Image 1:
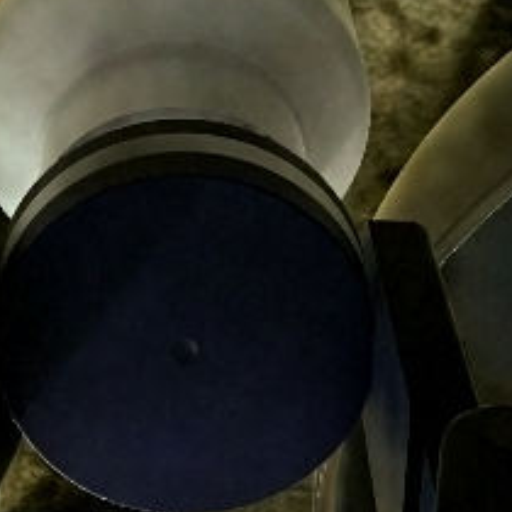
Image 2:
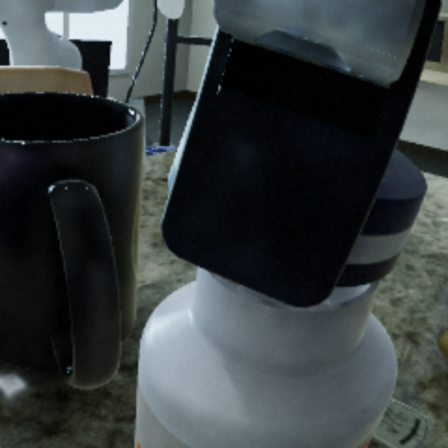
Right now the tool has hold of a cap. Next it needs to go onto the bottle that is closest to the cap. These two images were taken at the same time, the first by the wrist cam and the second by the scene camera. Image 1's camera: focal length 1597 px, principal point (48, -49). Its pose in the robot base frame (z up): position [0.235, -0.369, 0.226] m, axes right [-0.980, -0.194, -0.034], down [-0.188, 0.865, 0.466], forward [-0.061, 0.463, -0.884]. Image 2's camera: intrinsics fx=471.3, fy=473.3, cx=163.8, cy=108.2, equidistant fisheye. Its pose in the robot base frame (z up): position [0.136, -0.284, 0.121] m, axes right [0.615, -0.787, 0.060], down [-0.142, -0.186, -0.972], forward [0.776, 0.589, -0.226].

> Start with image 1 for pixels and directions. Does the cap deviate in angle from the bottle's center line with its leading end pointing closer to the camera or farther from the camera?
Farther

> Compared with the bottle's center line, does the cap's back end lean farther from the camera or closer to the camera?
Closer

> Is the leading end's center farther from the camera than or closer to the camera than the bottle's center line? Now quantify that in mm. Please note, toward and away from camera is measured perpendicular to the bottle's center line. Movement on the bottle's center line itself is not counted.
2.4 mm farther

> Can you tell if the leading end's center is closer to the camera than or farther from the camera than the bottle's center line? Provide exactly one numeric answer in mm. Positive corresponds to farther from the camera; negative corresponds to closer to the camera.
2.4

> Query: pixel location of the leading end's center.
(179, 287)

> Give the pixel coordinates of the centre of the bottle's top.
(174, 224)

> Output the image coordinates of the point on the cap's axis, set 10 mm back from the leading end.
(183, 334)

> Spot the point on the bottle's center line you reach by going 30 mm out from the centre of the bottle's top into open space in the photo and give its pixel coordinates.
(185, 417)

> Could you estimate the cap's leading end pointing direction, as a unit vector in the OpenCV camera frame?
[0.04, -0.28, 0.96]

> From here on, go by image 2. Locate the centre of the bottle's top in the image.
(291, 256)

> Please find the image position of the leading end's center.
(285, 211)

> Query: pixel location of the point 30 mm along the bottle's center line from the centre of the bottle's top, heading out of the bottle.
(319, 80)

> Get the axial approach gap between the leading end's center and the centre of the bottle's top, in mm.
8.1

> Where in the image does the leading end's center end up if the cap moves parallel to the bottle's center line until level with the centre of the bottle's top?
(278, 254)

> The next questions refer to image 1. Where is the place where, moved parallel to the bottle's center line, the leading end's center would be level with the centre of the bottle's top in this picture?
(177, 241)
